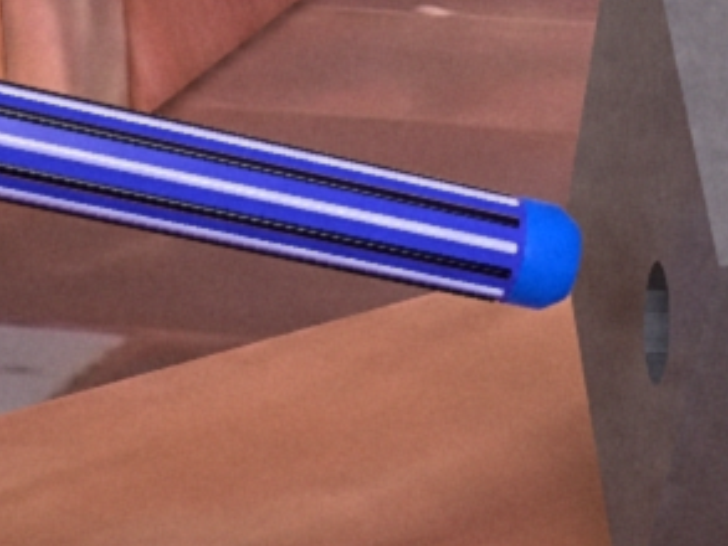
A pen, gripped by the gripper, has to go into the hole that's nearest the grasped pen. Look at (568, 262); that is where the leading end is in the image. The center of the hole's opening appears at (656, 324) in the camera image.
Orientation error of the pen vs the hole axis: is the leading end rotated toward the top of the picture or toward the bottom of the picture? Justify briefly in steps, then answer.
Leading end at (568, 262)
30 mm back along its center line: (108, 164)
If it were straight, that would be at (104, 257)
The difference has a component of 91.5 px toward the top of the picture
At about 16.99 px/mm, that's 91.5 / 16.99 = 5.4 mm
Its rear end leans asin(5.4 / 30) = 10° that way, so its leading end points toward the bottom of the picture
Final answer: down

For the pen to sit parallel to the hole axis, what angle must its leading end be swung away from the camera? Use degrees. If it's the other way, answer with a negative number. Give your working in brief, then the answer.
If it were straight, the pen would be seen about 80° from end-on
It's seen about 73° from end-on
Its rear end leans 80 - 73 = 7° nearer to the camera, so its leading end points further from the camera
Final answer: -7

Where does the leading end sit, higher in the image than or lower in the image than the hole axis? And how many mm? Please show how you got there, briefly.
Leading end at (568, 262), hole at (656, 324)
Gap along the axis ≈ 6.4 mm
Pushed straight in, it lands at (662, 263)
Its miss has a component of 61.1 px toward the top of the picture
Scale that way ≈ 15.51 px/mm
Offset = 61.1 / 15.51 = 3.9 mm
Final answer: higher, 3.9 mm

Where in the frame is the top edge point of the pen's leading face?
(577, 208)

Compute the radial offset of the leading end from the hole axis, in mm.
4.2 mm
